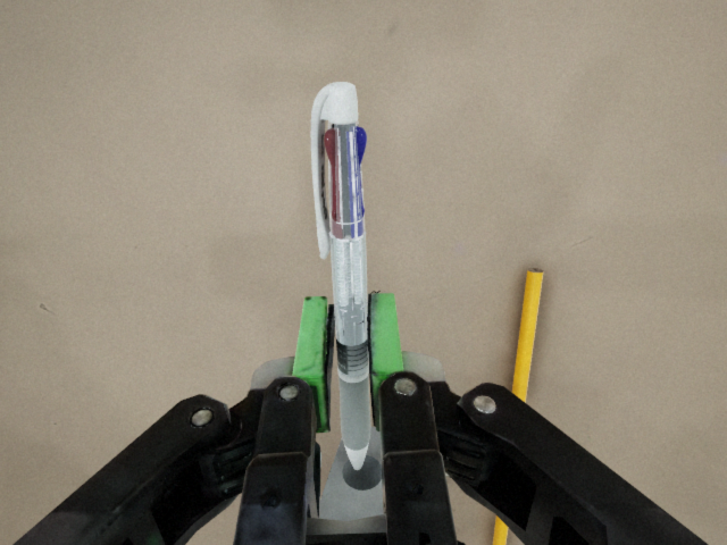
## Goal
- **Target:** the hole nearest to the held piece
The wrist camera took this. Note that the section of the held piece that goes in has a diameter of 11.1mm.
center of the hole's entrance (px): (362, 471)
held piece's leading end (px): (357, 466)
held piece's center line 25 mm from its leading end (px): (355, 423)
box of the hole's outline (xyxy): [342, 454, 382, 490]
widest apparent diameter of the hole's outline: 40 px
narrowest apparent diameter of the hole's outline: 35 px
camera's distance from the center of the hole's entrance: 20.6 cm
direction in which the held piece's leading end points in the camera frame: [0.02, 0.85, 0.52]
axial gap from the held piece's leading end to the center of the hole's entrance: 1.0 mm
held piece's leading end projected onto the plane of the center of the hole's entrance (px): (357, 468)
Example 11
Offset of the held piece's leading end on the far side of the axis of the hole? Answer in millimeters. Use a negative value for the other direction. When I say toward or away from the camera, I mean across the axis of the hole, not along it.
+1.6
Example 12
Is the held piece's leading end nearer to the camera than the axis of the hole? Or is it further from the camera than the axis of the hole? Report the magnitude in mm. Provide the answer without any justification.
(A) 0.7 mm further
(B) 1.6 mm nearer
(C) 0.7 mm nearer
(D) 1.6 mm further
D
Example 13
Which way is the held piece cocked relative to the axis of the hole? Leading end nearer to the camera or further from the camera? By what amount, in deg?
nearer, 0.1°
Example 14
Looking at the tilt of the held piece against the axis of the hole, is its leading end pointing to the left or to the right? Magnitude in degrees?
right, 0.9°
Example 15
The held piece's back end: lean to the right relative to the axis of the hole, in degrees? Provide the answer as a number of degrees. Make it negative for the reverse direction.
-0.9
